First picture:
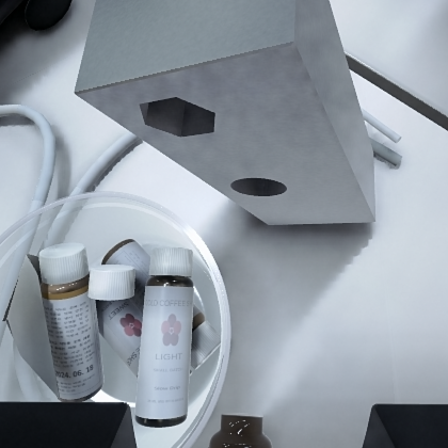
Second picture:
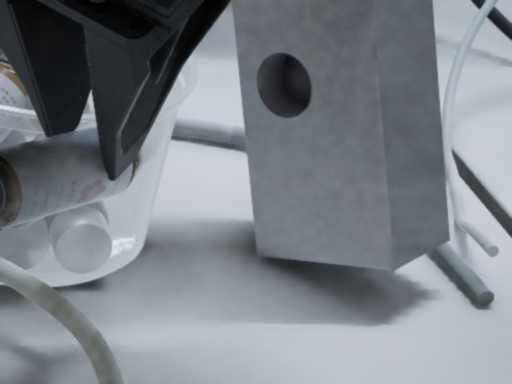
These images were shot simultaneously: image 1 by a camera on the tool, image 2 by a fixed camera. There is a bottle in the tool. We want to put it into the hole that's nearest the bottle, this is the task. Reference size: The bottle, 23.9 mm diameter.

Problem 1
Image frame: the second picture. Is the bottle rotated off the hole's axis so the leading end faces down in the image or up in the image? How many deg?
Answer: Down, 3.3°
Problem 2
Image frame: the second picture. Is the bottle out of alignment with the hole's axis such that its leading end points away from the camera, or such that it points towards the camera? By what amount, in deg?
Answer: Away, 4.5°
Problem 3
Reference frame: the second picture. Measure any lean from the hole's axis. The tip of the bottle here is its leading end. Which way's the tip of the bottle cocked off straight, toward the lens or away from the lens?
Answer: Away
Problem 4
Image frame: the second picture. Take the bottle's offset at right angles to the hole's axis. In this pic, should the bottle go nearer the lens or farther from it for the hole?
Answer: Nearer
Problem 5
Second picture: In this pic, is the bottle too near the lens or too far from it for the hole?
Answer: Too far
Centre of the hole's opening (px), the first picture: (258, 187)
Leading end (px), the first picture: (242, 415)
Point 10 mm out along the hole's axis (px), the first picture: (257, 209)
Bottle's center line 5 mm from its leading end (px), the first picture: (241, 430)
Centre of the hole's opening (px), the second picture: (283, 85)
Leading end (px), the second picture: (123, 156)
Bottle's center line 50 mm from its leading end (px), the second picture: (26, 181)
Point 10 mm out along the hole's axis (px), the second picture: (268, 91)
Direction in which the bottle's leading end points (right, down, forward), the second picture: [0.54, -0.18, 0.82]
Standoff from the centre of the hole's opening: 89.9 mm
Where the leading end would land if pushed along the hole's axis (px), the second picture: (278, 99)
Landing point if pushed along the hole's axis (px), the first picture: (256, 192)
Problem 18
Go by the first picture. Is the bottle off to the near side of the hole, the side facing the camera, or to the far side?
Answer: far
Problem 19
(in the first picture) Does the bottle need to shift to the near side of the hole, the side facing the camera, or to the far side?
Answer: near
